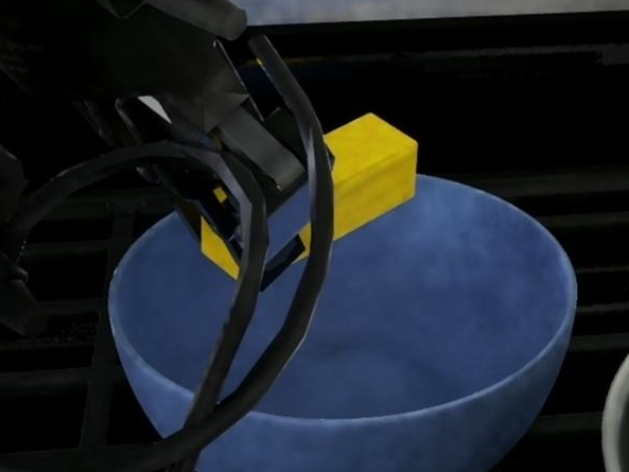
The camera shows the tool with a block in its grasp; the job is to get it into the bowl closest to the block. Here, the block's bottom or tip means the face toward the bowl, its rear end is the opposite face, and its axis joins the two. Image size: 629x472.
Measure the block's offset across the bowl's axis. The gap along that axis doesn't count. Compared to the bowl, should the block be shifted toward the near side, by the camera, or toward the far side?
Toward the near side, 9.1 mm.
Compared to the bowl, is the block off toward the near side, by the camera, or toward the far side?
Toward the far side, 9.1 mm.
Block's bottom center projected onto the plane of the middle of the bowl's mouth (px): (312, 266)
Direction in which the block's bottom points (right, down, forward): [-0.05, 0.84, 0.53]
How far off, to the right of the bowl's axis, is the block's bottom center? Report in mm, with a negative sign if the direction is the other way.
-11.6
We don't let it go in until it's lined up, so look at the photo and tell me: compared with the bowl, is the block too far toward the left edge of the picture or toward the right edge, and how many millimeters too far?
Toward the left edge, 11.6 mm
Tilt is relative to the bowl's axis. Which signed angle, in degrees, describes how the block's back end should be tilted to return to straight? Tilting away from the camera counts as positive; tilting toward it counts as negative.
+8°
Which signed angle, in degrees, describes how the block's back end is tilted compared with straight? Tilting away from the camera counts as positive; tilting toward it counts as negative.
-8°
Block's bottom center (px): (311, 223)
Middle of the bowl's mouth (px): (344, 279)
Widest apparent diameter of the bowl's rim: 455 px
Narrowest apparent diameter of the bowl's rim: 253 px
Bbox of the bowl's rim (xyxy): [115, 171, 570, 424]
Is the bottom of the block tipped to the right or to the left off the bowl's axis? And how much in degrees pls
2° left
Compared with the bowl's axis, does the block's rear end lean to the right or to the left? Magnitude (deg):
2° right
